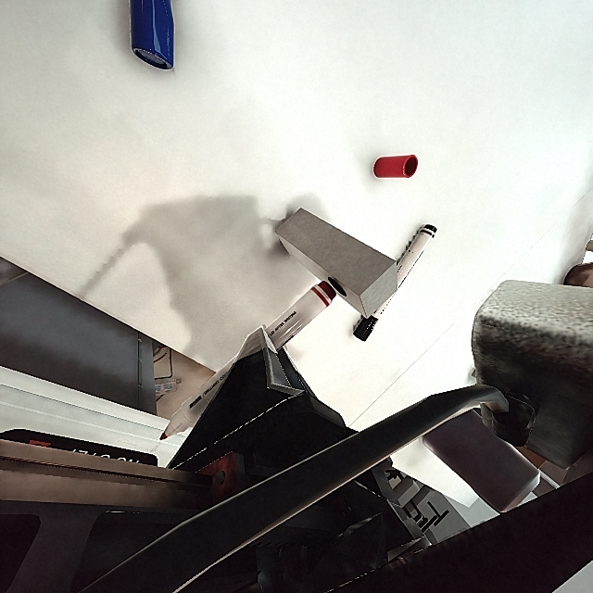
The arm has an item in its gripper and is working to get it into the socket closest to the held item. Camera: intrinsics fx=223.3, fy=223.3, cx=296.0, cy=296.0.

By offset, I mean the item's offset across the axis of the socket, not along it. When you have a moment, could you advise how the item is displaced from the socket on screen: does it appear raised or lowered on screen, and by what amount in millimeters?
Raised, 2.2 mm
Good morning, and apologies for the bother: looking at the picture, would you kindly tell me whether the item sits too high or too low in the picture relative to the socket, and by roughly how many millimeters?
Too high, by 2.2 mm
